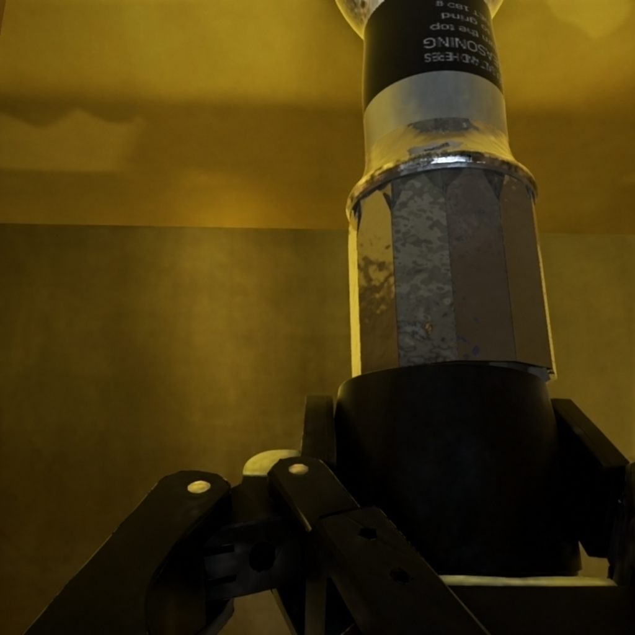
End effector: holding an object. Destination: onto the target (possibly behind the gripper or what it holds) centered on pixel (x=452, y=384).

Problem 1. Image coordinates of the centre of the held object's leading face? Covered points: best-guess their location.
[439, 387]

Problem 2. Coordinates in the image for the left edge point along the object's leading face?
[339, 390]

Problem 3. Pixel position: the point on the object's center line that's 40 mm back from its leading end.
[447, 556]

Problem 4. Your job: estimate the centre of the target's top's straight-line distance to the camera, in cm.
16.5 cm

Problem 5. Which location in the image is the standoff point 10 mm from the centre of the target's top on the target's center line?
[455, 424]

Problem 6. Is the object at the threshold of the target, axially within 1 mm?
yes

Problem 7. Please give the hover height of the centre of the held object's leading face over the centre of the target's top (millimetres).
1 mm

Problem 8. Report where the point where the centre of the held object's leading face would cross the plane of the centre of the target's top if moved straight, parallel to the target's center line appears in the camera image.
[439, 385]

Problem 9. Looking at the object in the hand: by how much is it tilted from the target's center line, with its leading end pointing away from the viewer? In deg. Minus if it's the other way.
0.7

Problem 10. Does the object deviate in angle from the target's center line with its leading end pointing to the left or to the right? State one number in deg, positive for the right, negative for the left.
1.1

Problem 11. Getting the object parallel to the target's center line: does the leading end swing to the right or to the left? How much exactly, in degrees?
left, 1.1°

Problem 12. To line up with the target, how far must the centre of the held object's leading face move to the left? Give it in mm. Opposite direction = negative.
-3

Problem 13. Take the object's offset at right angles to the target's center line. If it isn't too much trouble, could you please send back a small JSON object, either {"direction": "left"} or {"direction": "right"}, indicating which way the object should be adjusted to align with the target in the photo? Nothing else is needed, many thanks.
{"direction": "right"}

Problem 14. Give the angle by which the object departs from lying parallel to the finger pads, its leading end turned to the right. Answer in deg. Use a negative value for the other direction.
0.0

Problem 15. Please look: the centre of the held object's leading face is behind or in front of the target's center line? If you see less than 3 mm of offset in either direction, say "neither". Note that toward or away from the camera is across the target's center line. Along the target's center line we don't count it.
neither
